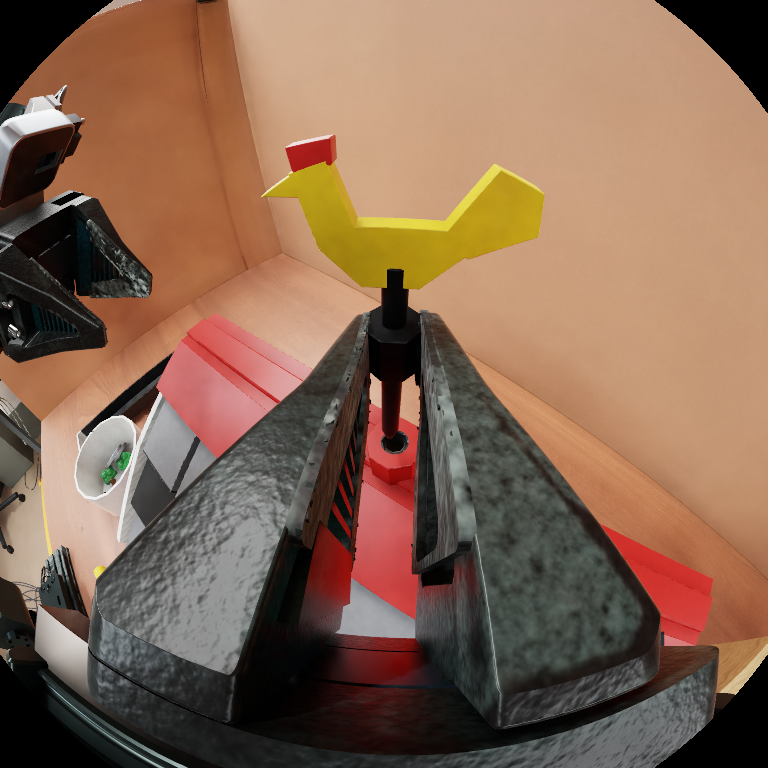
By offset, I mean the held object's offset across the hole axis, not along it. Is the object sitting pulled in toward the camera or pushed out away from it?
Pulled in toward the camera, 1.7 mm.

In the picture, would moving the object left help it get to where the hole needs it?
No

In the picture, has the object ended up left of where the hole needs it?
Yes

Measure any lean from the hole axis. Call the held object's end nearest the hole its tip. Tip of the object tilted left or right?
Left

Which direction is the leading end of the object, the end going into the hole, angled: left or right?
left
